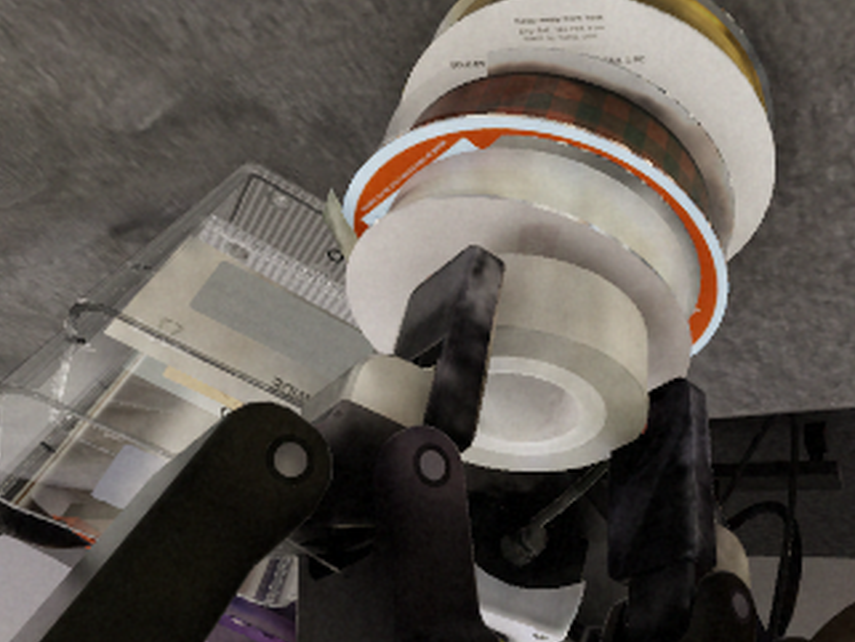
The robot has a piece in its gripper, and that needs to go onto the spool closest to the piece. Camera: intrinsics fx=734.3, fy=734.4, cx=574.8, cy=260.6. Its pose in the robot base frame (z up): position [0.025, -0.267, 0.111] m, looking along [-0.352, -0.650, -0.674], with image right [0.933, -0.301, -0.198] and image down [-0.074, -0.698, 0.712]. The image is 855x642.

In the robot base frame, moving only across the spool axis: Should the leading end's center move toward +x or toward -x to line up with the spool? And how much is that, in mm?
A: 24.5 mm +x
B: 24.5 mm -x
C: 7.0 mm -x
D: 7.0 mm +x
C
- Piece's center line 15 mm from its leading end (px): (518, 395)
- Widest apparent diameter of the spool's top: 356 px
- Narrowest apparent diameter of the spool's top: 211 px
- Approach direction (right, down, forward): [0.20, -0.71, 0.67]
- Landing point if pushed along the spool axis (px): (533, 313)

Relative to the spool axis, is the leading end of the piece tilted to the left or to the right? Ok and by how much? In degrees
Left, 7.9 deg

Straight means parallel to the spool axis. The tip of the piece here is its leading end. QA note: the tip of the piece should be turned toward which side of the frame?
Right
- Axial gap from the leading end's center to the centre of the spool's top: 6.9 mm

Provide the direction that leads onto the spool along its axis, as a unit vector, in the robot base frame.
[0.00, 0.00, -1.00]

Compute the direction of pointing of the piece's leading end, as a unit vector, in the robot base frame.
[-0.13, 0.05, -0.99]
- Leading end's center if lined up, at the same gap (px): (507, 355)

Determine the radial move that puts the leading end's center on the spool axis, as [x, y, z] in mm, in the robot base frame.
[-7.0, -6.2, 0.0]

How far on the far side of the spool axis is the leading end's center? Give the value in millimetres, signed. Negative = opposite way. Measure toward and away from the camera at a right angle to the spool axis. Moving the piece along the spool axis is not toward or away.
-9.0

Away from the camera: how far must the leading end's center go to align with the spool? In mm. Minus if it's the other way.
9.0
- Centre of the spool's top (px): (514, 331)
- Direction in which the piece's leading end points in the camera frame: [0.06, -0.73, 0.68]
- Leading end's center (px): (525, 337)
